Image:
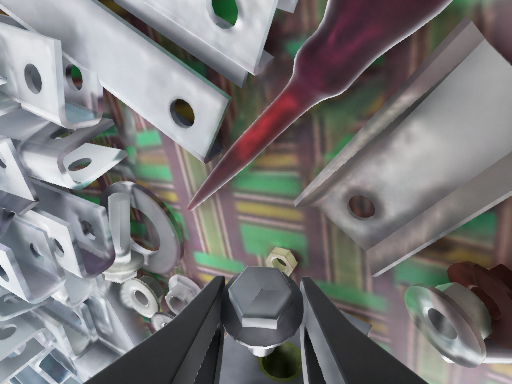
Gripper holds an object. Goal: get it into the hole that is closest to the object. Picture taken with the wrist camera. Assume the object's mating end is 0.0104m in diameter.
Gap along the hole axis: 9.2 mm
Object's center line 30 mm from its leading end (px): (261, 300)
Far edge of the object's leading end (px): (262, 327)

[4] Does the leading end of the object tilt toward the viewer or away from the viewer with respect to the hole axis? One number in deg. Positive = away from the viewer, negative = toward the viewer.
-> 16

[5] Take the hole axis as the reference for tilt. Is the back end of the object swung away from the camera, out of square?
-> No
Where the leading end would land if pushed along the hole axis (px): (261, 359)
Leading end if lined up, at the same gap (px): (281, 343)

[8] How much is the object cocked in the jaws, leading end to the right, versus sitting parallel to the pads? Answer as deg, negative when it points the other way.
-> 0
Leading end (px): (261, 342)
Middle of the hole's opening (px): (280, 360)
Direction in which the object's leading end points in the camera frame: [0.01, 0.71, 0.71]
